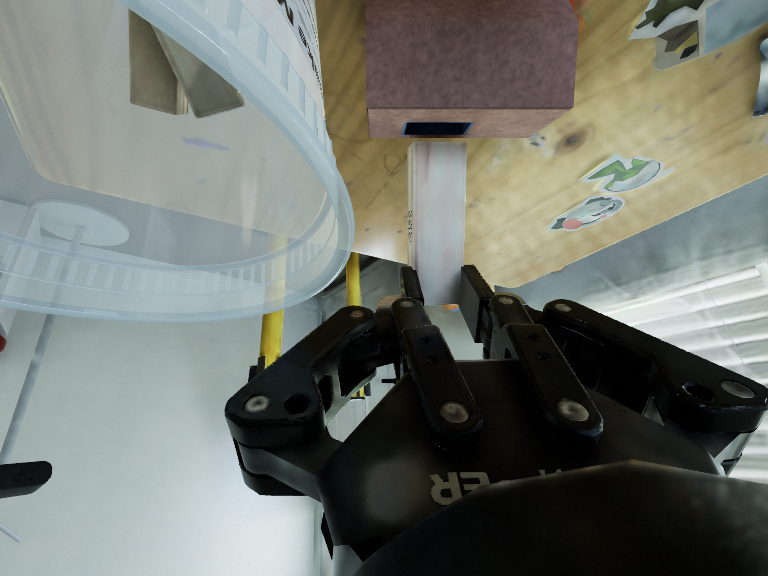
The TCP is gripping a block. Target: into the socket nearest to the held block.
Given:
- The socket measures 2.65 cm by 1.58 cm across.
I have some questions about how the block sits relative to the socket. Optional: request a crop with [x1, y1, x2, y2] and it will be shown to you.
[260, 90, 520, 350]
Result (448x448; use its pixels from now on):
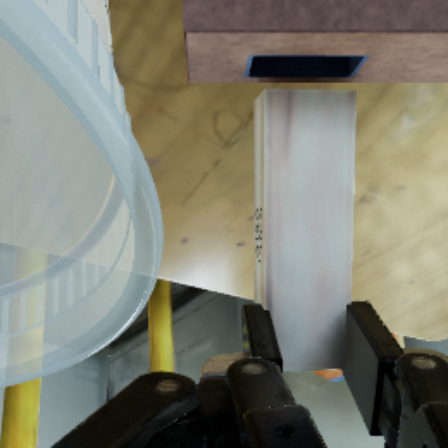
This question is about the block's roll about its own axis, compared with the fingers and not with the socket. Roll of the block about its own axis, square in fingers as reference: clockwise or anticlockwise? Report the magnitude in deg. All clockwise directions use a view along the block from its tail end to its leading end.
clockwise, 7°
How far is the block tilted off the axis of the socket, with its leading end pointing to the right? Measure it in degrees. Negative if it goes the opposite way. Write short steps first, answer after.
Leading end at (303, 94)
50 mm back along its center line: (301, 280)
If it were straight, that would be at (300, 280)
The difference has a component of 0.7 px to the right
At about 3.57 px/mm, that's 0.7 / 3.57 = 0.2 mm
Its tail end leans asin(0.2 / 50) = 0° that way
Answer: 0
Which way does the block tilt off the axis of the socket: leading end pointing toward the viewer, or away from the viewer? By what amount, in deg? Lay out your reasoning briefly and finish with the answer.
If it were straight, the block would be seen about 75° from end-on
It's seen about 78° from end-on
Its tail end leans 78 - 75 = 3° away from the viewer, so its leading end points toward the viewer
Answer: toward, 3°
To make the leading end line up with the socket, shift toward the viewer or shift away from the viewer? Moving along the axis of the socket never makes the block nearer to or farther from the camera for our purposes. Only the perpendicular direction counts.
toward
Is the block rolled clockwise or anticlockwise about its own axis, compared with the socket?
clockwise
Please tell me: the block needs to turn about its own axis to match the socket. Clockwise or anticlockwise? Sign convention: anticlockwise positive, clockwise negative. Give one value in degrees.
7
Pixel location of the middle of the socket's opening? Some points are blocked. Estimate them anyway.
(303, 67)
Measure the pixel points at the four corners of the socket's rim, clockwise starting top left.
(253, 55), (365, 56), (349, 77), (248, 77)
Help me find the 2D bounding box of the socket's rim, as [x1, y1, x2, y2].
[248, 55, 365, 77]
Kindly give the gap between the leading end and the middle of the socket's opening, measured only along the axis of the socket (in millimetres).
3.4 mm
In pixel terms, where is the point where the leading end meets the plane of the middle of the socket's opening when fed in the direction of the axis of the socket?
(303, 81)
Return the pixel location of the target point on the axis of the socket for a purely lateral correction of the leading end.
(303, 81)
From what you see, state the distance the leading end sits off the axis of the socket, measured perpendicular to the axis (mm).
12.0 mm
